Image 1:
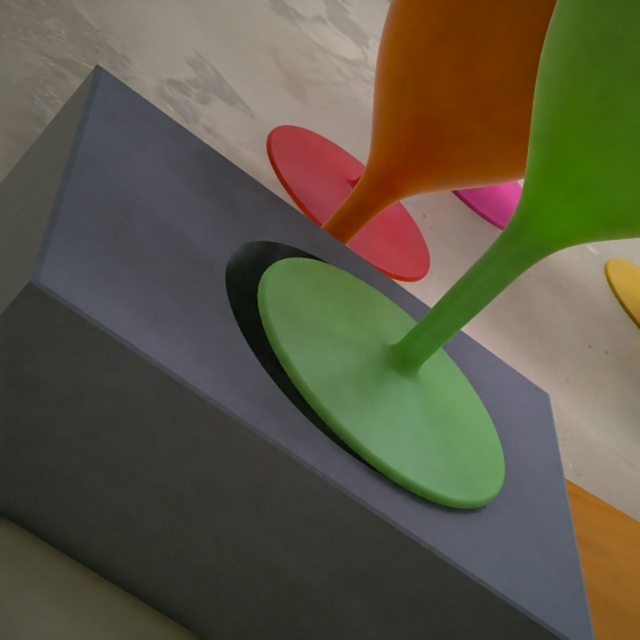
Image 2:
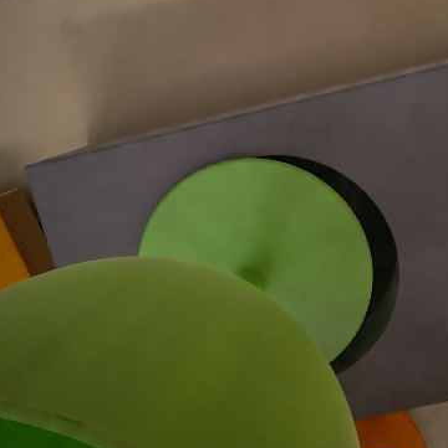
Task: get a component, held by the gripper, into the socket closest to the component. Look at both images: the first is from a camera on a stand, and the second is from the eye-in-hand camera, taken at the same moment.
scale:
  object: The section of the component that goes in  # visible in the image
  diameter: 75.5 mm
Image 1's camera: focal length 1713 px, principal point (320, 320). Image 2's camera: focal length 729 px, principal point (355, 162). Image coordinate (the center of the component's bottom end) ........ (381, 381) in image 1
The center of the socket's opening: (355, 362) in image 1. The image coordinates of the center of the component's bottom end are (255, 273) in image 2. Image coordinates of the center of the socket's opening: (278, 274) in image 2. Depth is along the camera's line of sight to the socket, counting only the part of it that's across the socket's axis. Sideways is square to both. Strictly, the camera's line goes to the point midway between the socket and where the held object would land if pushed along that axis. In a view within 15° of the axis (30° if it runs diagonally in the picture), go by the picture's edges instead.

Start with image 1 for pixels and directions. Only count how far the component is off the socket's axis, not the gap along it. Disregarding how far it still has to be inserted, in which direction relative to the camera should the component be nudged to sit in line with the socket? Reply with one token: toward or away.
toward

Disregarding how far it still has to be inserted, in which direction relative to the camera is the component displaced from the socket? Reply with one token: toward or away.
away

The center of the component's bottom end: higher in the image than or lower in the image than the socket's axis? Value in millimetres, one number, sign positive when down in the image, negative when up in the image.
+7.4
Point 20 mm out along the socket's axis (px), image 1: (411, 306)
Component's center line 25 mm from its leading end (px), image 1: (452, 312)
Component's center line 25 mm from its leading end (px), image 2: (240, 300)
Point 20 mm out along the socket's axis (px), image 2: (269, 294)
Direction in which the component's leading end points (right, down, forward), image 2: [0.04, -0.15, 0.99]
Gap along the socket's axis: 0.8 mm
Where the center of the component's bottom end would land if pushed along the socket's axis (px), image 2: (255, 273)
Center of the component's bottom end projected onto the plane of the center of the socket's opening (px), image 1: (379, 383)
